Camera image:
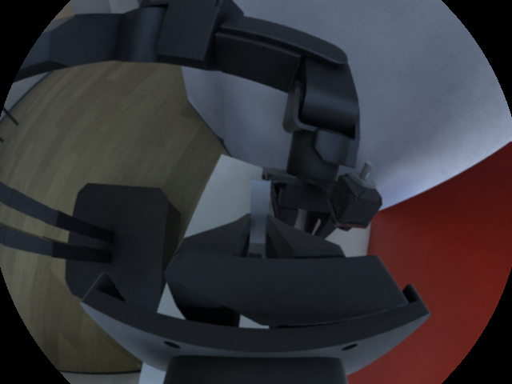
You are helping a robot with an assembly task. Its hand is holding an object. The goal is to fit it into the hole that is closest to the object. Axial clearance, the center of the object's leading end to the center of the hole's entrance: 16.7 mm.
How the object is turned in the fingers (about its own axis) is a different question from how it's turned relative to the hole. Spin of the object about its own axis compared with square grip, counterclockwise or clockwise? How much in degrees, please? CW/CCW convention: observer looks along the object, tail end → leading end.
Unclear from this view: somewhere between 26 degrees clockwise and 3 degrees counterclockwise. A closer look or another angle would help.
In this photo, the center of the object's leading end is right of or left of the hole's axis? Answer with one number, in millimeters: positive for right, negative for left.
+0.8
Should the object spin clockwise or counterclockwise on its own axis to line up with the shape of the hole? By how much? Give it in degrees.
Unclear from this view: somewhere between 13 degrees clockwise and 16 degrees counterclockwise. I'd look again from closer, or from another side.
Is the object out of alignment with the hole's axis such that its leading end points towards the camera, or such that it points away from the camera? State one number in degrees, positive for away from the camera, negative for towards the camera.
+12
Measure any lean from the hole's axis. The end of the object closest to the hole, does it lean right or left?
It leans right.
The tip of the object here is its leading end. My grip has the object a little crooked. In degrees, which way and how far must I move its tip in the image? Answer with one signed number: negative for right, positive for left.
6°
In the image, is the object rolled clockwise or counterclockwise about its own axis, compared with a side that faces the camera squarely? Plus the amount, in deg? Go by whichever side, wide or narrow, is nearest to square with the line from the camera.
Unclear from this view: somewhere between 21 degrees clockwise and 8 degrees counterclockwise. A closer look or another angle would help.
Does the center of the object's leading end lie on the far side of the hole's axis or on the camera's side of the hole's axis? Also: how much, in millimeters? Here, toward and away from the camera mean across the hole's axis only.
camera's side, 4.2 mm
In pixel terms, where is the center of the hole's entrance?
[253, 255]
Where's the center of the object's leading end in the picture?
[257, 240]
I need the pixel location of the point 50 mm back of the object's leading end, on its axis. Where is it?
[261, 180]
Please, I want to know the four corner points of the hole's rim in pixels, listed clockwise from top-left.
[244, 251], [261, 254], [261, 259], [244, 256]
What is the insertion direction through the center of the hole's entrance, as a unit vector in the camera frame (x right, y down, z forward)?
[-0.17, 0.97, 0.18]
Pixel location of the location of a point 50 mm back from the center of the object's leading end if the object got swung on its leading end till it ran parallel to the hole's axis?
[269, 178]
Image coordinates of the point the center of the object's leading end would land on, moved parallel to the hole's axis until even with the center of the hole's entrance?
[253, 258]
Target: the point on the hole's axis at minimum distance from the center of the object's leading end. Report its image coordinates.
[256, 238]
